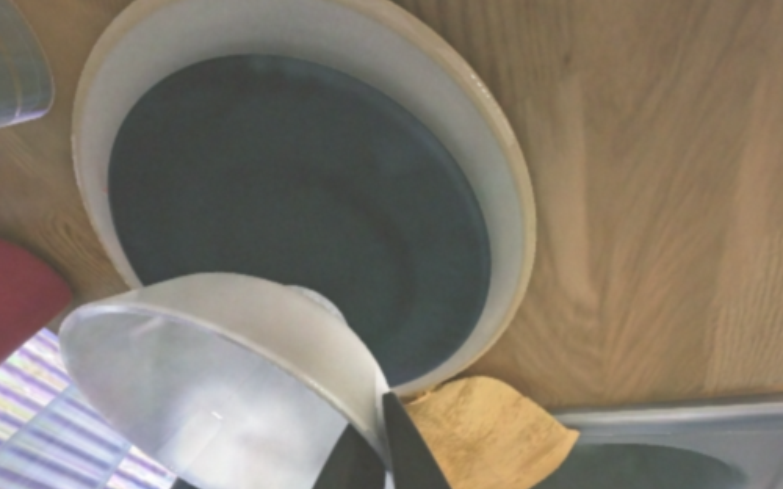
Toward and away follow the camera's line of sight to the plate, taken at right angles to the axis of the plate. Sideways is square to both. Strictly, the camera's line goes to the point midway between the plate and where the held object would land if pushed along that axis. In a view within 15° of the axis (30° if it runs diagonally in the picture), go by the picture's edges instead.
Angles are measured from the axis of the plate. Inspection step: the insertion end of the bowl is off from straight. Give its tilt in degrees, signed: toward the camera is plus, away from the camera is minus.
-2°
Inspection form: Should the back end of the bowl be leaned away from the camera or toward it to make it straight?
The back end should be leaned 2° away from the camera.
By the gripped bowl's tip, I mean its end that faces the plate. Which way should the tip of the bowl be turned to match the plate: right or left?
Left
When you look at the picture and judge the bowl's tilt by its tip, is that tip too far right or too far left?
The tip is too far right.
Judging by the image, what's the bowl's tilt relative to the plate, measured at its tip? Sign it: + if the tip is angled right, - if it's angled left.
7°
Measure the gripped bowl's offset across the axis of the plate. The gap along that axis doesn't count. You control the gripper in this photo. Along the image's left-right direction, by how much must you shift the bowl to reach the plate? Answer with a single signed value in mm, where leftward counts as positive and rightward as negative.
+12.5 mm
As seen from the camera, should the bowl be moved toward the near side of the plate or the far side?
near
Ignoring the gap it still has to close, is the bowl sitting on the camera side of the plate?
No
